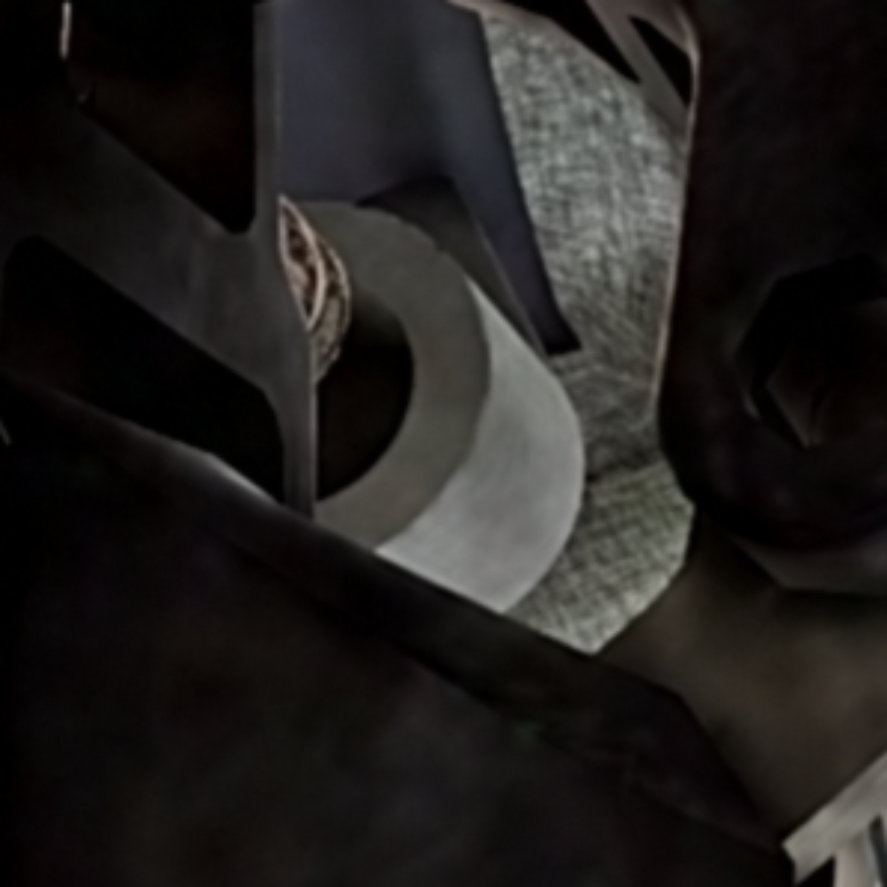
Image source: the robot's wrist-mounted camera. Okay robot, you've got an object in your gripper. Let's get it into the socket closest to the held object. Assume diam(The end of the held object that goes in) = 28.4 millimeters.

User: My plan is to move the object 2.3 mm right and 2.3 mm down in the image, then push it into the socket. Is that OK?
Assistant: Not yet. That move goes the wrong way. Swing the object's back end 4 deg right and 3 deg down in the image, pivoting on its leading end. Move the object 2.3 mm left and 2.3 mm down in the image. Then push it straight in.
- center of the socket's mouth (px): (288, 386)
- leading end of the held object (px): (253, 325)
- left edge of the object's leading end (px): (157, 349)
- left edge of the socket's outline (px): (168, 411)
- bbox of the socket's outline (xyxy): [169, 268, 412, 509]
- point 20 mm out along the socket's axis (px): (229, 341)
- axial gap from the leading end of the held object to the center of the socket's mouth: 17.8 mm
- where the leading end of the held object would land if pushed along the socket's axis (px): (304, 366)
